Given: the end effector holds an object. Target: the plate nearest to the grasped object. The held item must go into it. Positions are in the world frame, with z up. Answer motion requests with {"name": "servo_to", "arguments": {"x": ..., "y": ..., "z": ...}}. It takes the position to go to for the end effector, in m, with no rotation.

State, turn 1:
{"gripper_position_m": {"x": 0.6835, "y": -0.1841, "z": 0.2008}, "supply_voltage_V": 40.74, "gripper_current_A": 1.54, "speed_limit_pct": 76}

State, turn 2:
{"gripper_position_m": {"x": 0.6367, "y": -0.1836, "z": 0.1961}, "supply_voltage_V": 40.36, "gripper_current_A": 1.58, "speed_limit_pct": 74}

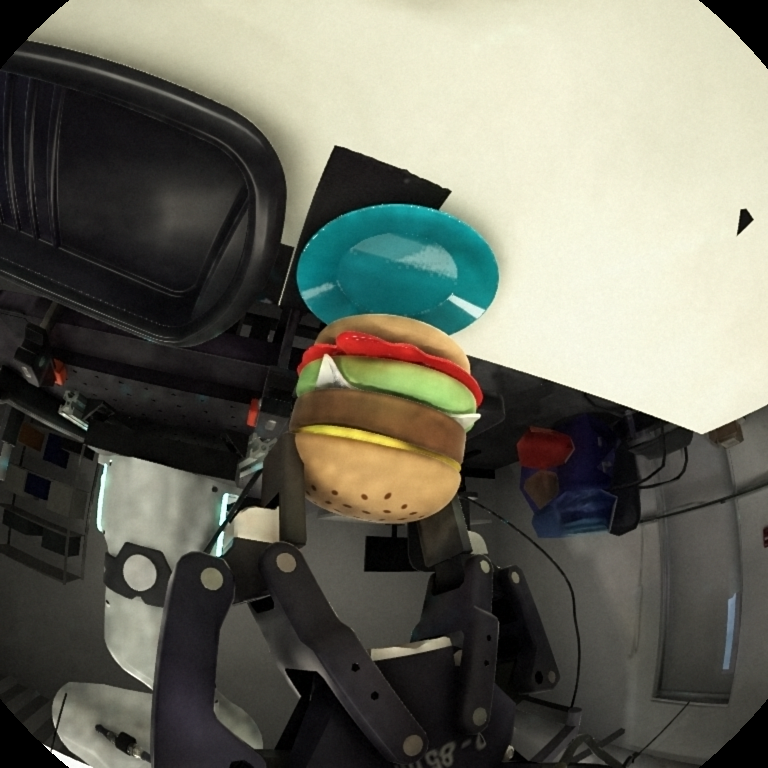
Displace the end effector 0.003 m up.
{"name": "servo_to", "arguments": {"x": 0.6367, "y": -0.1836, "z": 0.1991}}
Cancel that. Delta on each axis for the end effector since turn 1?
{"x": -0.0468, "y": 0.0005, "z": -0.0047}
